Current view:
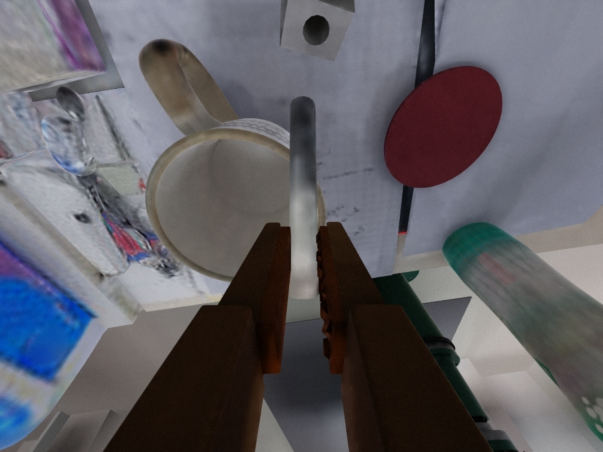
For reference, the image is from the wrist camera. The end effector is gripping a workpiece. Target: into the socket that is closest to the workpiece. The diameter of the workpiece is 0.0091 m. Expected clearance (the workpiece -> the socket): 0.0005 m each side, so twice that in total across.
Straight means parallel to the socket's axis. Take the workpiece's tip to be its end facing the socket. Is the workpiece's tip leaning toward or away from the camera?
It's leaning toward the camera.

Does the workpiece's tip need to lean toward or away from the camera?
It needs to lean away from the camera.

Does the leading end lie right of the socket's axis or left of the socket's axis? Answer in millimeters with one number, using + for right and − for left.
-5.3

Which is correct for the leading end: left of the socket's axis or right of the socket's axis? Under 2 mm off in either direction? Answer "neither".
Left

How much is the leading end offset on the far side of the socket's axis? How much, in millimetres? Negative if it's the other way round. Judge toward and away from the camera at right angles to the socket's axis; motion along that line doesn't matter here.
2.5

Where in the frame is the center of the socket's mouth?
(316, 31)

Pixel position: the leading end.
(302, 104)

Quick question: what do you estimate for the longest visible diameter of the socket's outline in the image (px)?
31 px

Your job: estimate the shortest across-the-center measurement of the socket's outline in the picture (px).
26 px

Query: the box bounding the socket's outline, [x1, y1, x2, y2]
[303, 14, 329, 45]

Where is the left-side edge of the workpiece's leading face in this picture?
(289, 105)

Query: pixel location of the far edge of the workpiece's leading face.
(303, 113)

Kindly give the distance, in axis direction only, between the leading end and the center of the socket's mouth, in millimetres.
30.0 mm

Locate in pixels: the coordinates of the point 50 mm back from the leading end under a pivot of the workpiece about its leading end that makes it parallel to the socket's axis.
(303, 245)

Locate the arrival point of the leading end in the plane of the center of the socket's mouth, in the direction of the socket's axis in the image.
(302, 39)
